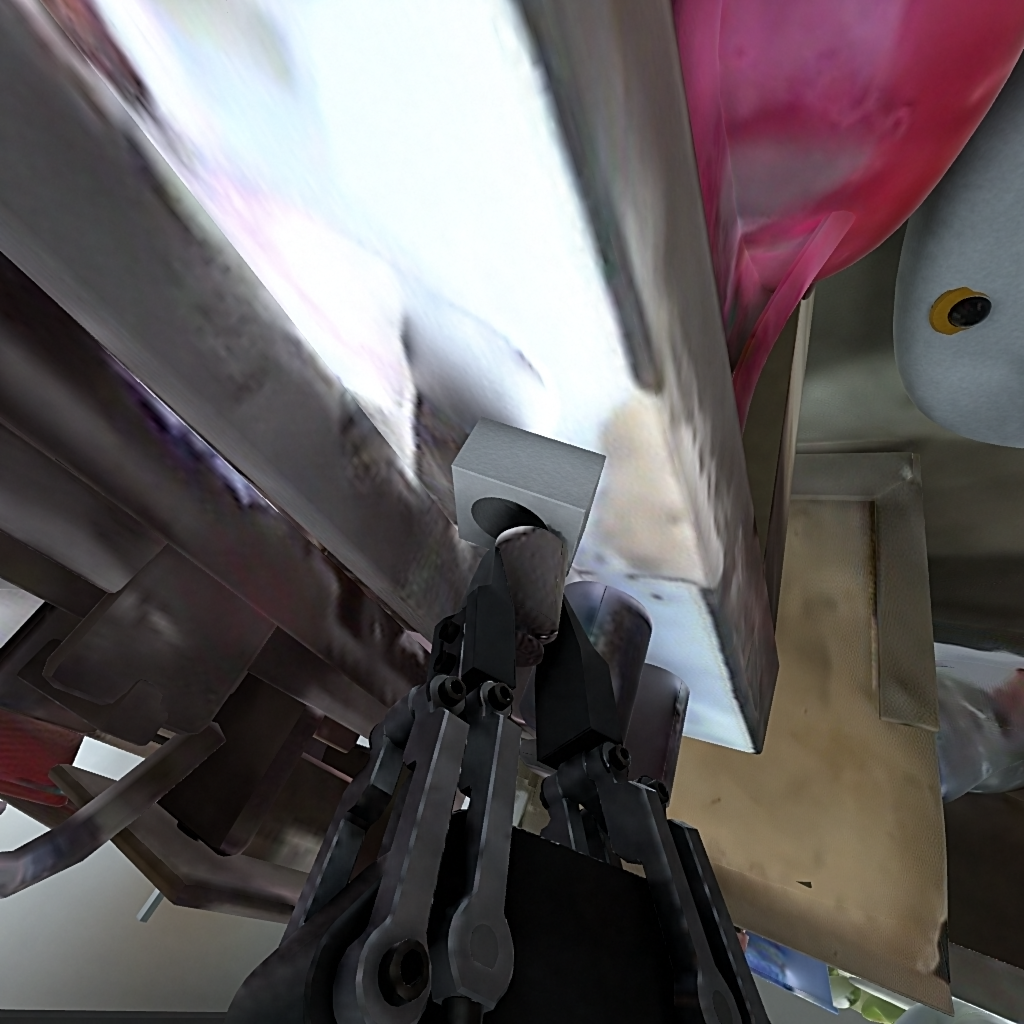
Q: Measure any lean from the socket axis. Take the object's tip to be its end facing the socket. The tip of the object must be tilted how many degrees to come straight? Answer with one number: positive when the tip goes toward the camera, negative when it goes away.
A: +9°
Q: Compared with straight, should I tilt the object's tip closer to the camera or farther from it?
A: Closer to the camera.
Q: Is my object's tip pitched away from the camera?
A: Yes.
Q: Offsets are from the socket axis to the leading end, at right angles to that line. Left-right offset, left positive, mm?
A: -10.9 mm
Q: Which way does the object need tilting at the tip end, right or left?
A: Right
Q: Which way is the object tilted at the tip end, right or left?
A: Left
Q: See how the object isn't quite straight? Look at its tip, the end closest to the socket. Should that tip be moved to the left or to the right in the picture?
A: Right
